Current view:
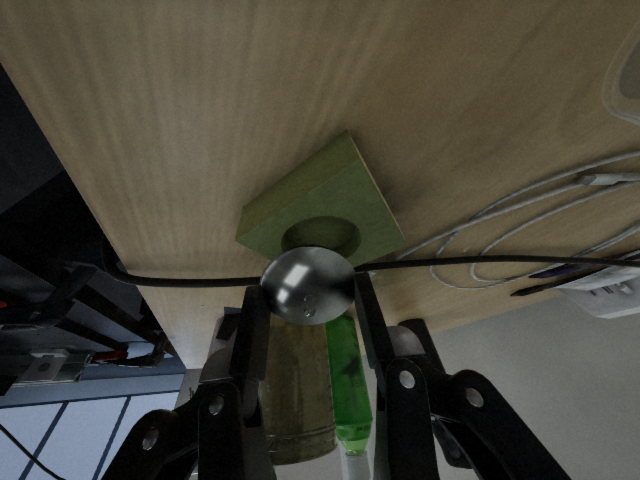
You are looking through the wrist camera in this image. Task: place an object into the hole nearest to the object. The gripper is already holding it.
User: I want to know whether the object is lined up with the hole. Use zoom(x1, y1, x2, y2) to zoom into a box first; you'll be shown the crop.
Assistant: zoom(210, 170, 400, 360)
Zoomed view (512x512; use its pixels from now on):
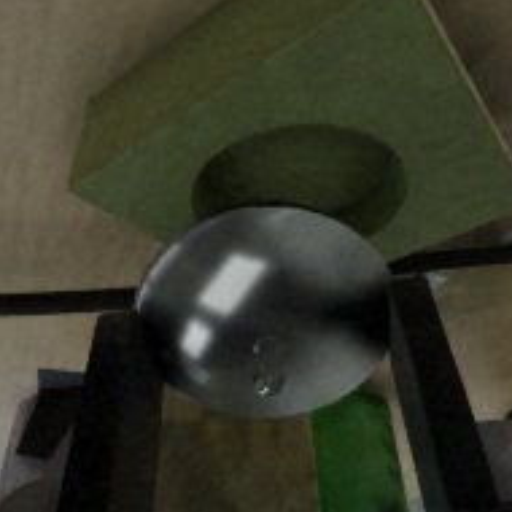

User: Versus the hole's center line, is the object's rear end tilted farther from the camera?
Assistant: no

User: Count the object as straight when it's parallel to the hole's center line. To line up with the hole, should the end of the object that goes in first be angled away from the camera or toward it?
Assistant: toward

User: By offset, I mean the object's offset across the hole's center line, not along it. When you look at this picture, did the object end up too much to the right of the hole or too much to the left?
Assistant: left

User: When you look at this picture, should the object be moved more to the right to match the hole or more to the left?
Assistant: right

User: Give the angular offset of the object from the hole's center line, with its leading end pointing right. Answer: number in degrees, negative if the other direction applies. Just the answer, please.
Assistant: 0

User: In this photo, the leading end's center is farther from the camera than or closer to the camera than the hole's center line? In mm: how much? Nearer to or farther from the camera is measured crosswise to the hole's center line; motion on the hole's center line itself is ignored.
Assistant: closer, 7.2 mm

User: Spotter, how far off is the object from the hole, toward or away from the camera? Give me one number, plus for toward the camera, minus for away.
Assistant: +7.2 mm

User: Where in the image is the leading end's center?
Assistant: [267, 298]

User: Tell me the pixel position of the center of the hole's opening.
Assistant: [300, 202]

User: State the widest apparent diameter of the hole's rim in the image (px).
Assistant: 218 px

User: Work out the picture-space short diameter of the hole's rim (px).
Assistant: 133 px

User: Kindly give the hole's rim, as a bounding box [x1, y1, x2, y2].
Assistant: [190, 124, 407, 259]

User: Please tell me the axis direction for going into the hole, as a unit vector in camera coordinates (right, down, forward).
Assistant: [-0.09, -0.78, 0.63]

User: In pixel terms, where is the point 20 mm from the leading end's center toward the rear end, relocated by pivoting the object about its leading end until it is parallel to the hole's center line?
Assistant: [273, 399]

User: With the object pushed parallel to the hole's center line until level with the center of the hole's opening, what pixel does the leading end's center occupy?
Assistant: [261, 188]
